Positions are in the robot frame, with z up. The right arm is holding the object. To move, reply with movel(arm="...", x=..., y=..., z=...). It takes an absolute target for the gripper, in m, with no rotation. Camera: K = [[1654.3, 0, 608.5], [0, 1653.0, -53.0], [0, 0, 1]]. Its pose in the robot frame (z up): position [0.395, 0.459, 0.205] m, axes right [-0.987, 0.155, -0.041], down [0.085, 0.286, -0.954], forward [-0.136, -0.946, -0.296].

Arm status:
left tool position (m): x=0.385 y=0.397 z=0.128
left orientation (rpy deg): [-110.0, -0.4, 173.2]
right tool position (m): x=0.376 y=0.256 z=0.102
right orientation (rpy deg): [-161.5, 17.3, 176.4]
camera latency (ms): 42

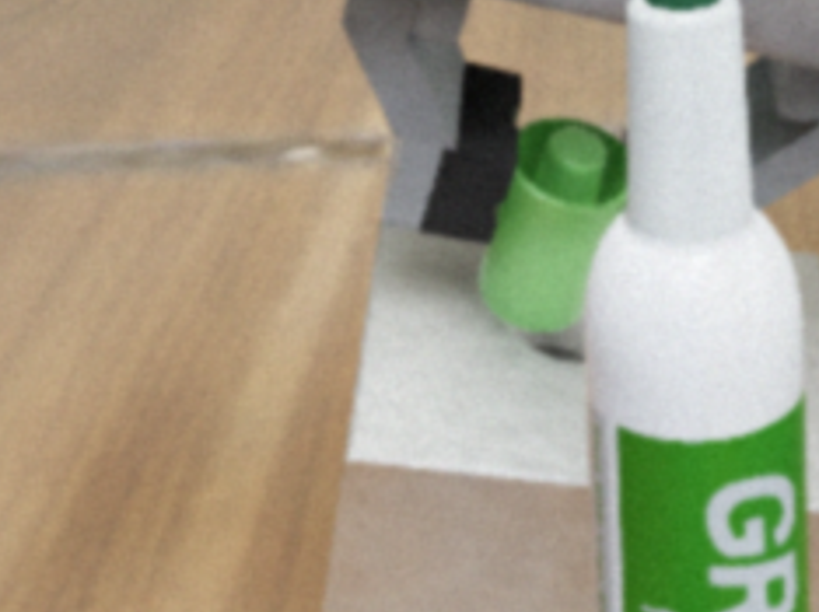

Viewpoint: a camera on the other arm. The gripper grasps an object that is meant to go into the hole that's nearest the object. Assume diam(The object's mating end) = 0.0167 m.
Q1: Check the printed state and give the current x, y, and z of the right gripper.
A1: x=0.376 y=0.256 z=0.102
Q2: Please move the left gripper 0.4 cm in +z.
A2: movel(arm="left", x=0.385, y=0.397, z=0.132)
